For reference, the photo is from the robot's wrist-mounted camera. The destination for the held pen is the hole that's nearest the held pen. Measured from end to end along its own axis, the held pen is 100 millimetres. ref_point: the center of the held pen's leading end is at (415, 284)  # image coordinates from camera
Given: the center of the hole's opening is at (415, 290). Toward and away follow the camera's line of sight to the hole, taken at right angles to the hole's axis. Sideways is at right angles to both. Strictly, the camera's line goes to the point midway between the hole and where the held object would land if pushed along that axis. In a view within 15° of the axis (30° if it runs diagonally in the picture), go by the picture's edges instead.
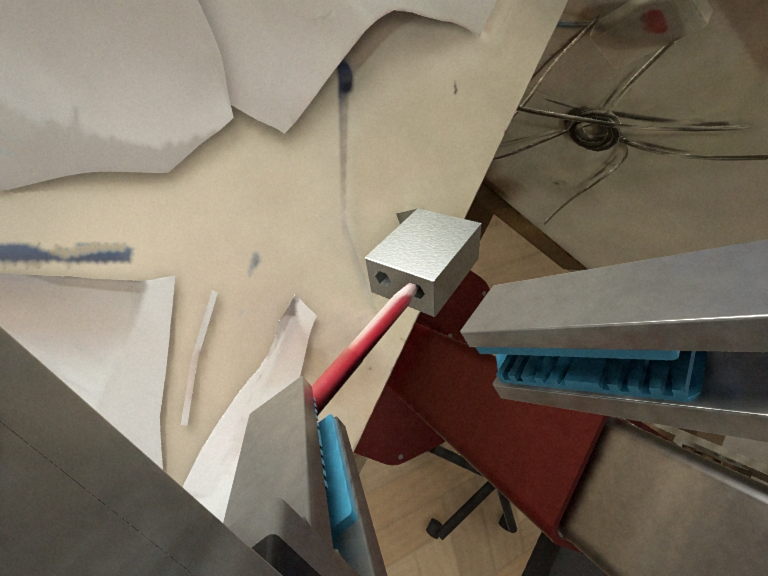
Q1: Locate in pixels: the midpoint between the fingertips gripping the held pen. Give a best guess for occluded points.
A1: (299, 422)
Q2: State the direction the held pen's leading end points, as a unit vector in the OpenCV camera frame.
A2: [0.56, -0.59, 0.58]
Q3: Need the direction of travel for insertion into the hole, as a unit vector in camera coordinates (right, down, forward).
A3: [0.56, -0.60, 0.57]
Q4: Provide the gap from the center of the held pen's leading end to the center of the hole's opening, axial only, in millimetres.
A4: 2.1 mm
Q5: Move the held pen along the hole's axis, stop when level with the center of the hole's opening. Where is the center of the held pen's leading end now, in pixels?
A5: (417, 281)
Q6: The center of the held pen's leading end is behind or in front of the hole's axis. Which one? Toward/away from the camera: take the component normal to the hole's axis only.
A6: In front
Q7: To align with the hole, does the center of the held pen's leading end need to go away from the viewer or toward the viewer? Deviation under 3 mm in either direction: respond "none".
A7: Away
